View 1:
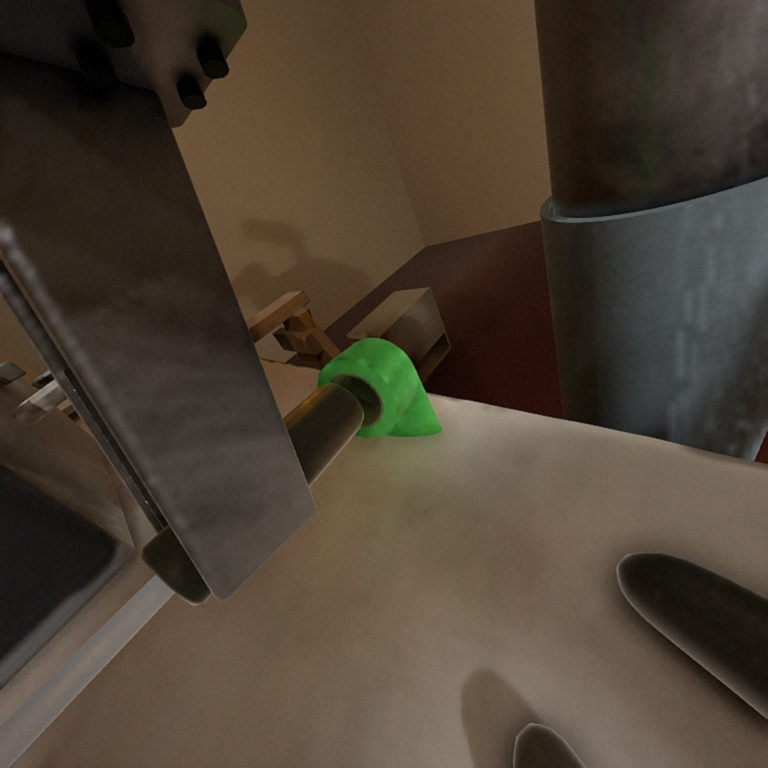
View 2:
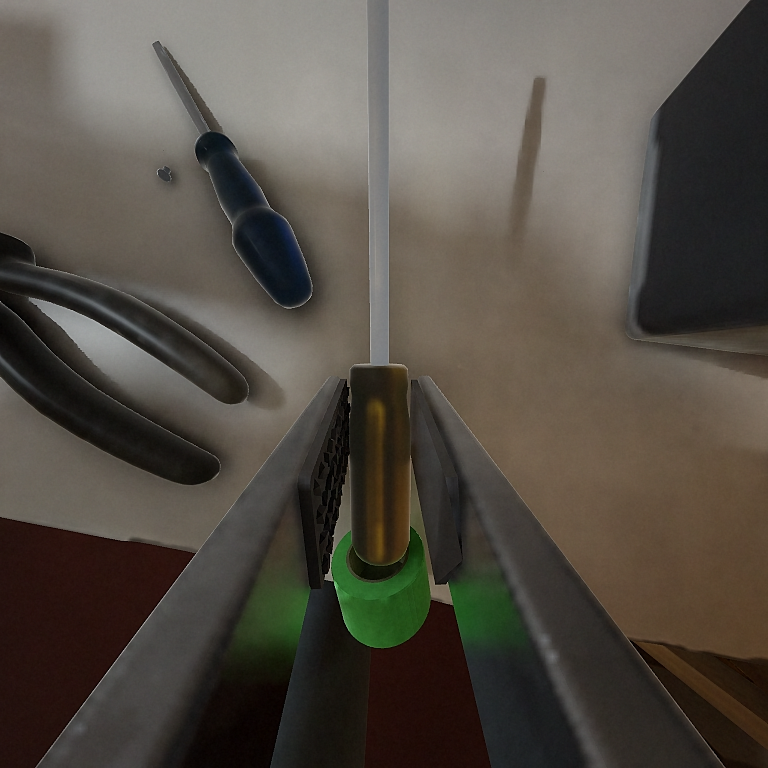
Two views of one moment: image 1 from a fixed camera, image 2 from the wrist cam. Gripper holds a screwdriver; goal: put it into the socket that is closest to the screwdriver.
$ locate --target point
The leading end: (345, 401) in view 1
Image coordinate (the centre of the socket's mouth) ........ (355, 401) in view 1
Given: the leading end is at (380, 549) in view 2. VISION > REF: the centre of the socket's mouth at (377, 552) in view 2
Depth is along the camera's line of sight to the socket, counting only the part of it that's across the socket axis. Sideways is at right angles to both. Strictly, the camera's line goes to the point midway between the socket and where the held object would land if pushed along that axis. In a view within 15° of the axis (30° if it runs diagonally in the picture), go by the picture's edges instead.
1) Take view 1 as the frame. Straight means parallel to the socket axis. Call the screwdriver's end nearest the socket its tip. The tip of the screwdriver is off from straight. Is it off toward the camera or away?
toward
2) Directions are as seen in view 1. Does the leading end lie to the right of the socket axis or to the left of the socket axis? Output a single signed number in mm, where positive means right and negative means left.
-2.6
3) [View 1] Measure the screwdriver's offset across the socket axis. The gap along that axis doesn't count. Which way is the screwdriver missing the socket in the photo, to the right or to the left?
It's missing it to the left.
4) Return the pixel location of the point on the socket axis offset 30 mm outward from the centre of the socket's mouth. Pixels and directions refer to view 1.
(303, 454)
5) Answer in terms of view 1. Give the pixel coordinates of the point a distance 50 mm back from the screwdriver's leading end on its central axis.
(226, 521)
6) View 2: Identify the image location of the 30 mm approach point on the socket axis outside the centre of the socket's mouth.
(362, 481)
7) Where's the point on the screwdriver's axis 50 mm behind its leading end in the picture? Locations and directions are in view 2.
(379, 411)
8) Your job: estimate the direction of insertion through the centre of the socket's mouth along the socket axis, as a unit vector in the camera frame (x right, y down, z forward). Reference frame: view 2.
[0.16, 0.95, 0.26]
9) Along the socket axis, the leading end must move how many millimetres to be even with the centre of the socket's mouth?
3.2 mm
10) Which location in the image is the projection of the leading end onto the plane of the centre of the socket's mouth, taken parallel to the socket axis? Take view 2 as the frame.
(382, 556)
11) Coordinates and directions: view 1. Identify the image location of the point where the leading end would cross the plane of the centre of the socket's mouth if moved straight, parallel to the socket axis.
(349, 396)
